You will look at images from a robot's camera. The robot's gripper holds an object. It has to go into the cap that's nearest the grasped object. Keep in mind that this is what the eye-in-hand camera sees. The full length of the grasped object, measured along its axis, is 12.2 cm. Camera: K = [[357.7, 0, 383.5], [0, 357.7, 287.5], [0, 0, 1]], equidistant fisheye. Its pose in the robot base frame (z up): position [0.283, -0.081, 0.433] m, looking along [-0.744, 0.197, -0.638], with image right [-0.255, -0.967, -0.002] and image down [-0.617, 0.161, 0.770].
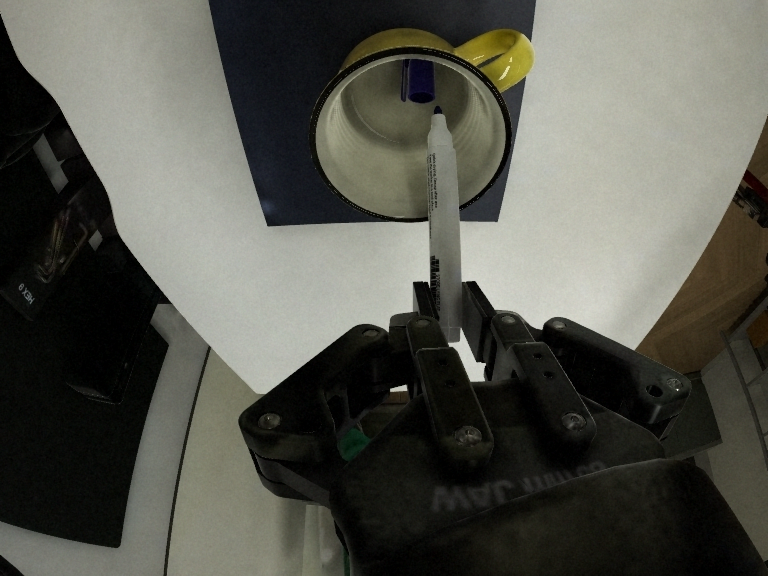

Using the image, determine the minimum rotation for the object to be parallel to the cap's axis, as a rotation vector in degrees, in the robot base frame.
[-4, -7, -1]
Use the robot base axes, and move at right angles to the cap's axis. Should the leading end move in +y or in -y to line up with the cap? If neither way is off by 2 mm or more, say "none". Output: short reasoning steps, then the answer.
Move right ≈ -8.8 mm, along [-0.19, -0.98, 0.10]
Move away from the camera ≈ 9.4 mm, along [-0.74, 0.07, -0.66]
y: -8.8 × -0.98 + 9.4 × 0.07 = 9.3 mm
Final answer: +y
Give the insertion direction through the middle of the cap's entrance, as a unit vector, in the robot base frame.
[0.64, -0.20, -0.74]
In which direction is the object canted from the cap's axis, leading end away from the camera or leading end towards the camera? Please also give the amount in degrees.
7° away
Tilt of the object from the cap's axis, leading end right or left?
Left
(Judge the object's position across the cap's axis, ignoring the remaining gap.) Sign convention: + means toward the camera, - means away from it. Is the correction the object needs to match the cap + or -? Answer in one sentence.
The correction is -.
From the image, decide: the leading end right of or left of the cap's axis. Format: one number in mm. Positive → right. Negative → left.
8.8
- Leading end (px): (437, 105)
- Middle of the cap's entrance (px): (421, 97)
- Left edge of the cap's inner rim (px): (409, 97)
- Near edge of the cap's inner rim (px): (421, 92)
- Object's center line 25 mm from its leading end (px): (440, 145)
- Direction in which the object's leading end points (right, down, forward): [0.00, -1.00, 0.09]
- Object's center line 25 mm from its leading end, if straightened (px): (437, 148)
